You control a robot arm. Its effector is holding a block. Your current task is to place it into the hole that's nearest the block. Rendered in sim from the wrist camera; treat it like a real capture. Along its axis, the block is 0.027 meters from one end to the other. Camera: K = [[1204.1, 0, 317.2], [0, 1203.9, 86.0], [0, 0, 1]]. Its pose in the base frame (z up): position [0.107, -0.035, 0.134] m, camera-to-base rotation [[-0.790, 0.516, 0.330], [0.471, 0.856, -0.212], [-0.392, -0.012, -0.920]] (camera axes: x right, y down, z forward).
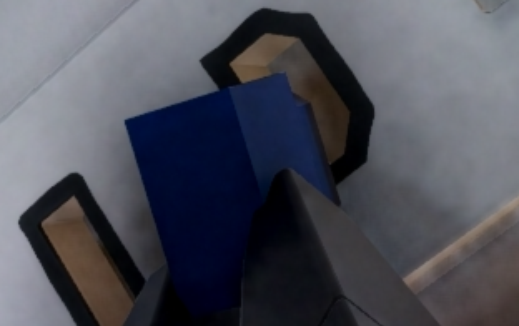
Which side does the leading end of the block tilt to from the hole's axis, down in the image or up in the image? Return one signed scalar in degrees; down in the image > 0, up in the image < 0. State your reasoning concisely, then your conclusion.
Leading end at [295, 161]
20 mm back along its center line: [231, 192]
If it were straight, that would be at [217, 170]
The difference has a component of 23.1 px down in the image
At about 9.64 px/mm, that's 23.1 / 9.64 = 2.4 mm
Its rear end leans asin(2.4 / 20) = 7° that way, so its leading end points up in the image
Final answer: -7
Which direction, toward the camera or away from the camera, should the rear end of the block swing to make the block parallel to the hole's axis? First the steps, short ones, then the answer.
Leading end at [295, 161]
20 mm back along its center line: [231, 192]
If it were straight, that would be at [217, 170]
The difference has a component of 11.9 px toward the camera
At about 8.55 px/mm, that's 11.9 / 8.55 = 1.4 mm
Its rear end leans asin(1.4 / 20) = 4° that way, so its leading end points away from the camera
Final answer: away
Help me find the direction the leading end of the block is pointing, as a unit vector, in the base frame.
[0.01, -0.14, -0.99]
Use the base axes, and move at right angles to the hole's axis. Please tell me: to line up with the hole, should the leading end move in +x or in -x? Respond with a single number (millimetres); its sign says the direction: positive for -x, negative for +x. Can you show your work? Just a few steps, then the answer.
Move down in the image ≈ -7.6 mm, along [0.46, 0.89, 0.00]
Move away from the camera ≈ 1.4 mm, along [0.89, -0.46, 0.00]
x: -7.6 × 0.46 + 1.4 × 0.89 = -2.2 mm
Final answer: 2.2
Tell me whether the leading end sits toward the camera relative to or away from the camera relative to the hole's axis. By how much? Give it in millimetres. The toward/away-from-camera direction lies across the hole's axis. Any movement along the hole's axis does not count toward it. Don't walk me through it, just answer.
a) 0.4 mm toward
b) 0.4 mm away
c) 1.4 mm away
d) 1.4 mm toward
d
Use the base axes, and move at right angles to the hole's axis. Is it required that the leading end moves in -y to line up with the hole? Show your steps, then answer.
Move down in the image ≈ -7.6 mm, along [0.46, 0.89, 0.00]
Move away from the camera ≈ 1.4 mm, along [0.89, -0.46, 0.00]
y: -7.6 × 0.89 + 1.4 × -0.46 = -7.4 mm
Final answer: yes
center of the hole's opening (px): [294, 99]
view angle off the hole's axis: 24°
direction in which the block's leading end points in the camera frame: [0.32, -0.10, 0.94]
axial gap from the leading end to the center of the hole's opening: 3.5 mm
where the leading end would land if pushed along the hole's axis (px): [307, 160]
